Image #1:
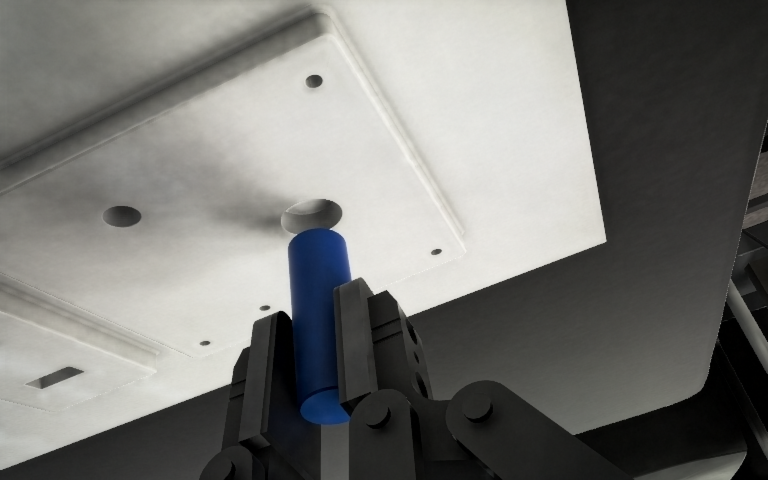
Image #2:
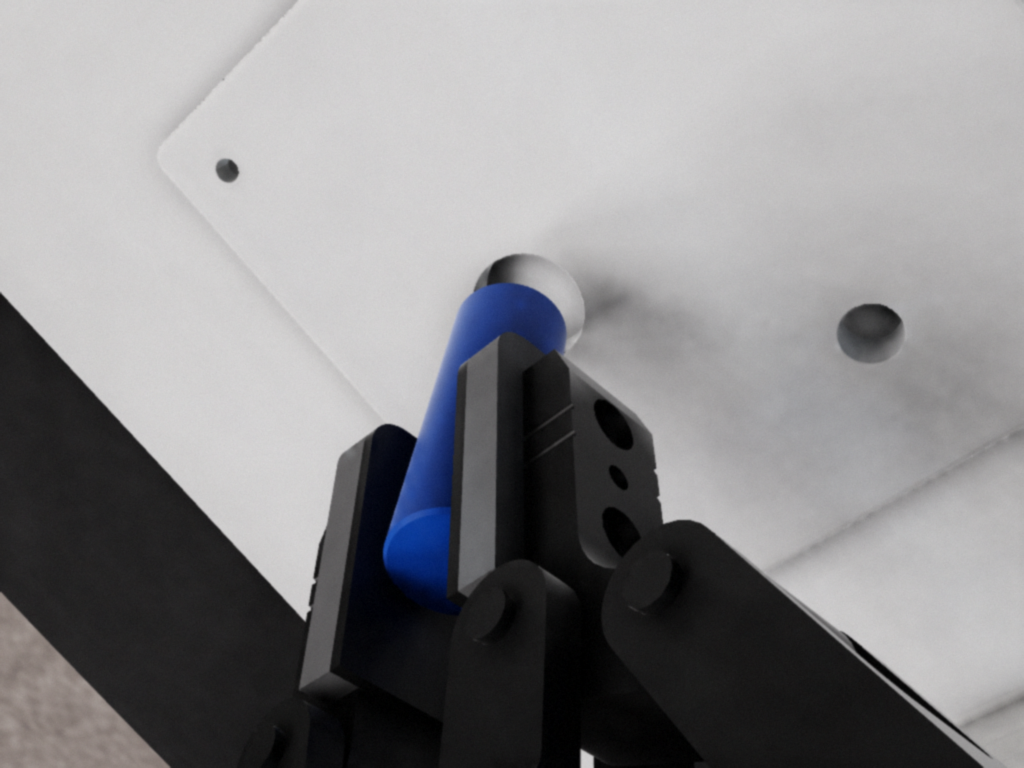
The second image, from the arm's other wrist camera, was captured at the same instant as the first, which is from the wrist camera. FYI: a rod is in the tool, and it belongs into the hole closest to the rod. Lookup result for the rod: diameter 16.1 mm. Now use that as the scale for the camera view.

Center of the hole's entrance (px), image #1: (311, 218)
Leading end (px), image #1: (317, 248)
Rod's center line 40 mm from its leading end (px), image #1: (330, 372)
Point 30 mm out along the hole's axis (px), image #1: (331, 312)
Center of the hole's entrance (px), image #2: (527, 309)
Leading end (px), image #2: (510, 330)
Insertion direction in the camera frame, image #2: [0.26, -0.40, 0.88]
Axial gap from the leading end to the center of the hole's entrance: 9.8 mm
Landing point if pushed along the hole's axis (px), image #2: (528, 306)
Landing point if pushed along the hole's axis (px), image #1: (311, 218)

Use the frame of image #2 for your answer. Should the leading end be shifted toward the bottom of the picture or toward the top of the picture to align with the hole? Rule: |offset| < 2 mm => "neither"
neither

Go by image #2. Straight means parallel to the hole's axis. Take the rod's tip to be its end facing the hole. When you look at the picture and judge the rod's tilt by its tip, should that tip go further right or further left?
The tip should go further right.

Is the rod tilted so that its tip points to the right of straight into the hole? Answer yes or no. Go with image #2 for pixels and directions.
no

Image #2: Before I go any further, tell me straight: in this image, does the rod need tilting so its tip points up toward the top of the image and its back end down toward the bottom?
No

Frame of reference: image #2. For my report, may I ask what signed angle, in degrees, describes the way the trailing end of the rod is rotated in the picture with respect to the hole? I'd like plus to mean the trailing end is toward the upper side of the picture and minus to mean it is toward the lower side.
-10°
